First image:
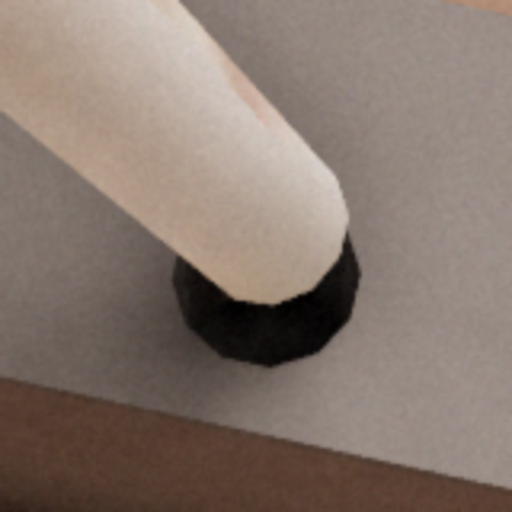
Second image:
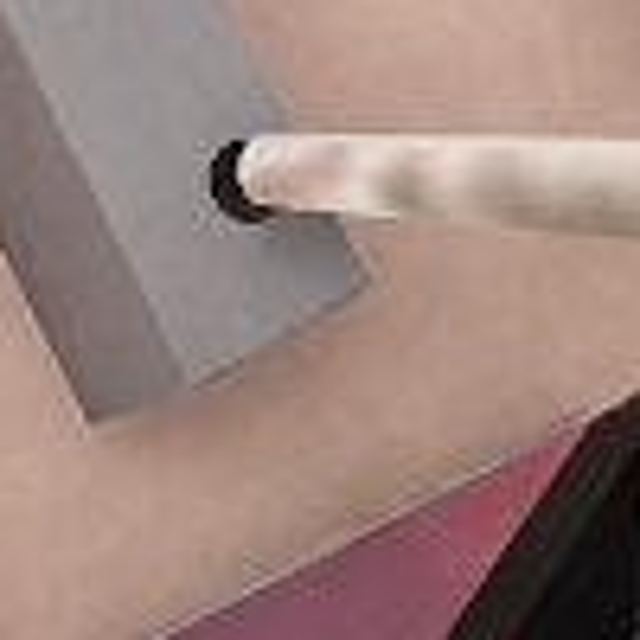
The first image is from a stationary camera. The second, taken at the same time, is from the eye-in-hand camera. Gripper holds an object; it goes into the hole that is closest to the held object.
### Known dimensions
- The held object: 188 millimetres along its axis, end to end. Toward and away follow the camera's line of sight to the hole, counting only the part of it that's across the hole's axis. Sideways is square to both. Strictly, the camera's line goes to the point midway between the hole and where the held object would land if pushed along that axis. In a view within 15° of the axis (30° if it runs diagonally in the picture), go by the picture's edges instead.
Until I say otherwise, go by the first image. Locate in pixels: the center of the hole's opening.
(266,276)
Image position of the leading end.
(271,226)
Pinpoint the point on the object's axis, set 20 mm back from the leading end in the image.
(135,97)
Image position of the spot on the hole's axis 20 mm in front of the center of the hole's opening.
(264,147)
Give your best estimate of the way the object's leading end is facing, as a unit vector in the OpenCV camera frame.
[0.30, 0.16, 0.94]
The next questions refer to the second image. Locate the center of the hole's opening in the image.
(247,181)
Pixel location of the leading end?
(268,169)
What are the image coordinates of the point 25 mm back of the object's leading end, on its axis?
(408,177)
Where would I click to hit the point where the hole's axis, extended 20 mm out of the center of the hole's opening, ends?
(322,143)
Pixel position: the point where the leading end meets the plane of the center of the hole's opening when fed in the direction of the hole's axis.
(243,182)
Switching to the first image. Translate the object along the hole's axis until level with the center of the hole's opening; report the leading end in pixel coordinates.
(271,268)
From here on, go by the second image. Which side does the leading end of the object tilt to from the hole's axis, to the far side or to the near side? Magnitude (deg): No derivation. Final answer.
5° to the near side
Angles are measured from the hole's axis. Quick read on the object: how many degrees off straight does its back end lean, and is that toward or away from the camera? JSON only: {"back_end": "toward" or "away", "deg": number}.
{"back_end": "away", "deg": 5}
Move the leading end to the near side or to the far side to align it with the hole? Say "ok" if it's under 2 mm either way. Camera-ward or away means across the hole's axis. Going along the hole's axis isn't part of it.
ok
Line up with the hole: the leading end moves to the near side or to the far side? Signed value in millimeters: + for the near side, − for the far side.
-0.5
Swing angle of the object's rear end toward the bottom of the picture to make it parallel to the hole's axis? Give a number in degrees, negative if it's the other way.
-18
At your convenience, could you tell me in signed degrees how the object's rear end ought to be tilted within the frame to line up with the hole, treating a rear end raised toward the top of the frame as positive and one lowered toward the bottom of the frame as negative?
+18°
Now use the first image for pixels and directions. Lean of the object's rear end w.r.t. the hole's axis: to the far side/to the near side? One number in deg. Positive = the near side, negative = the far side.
0
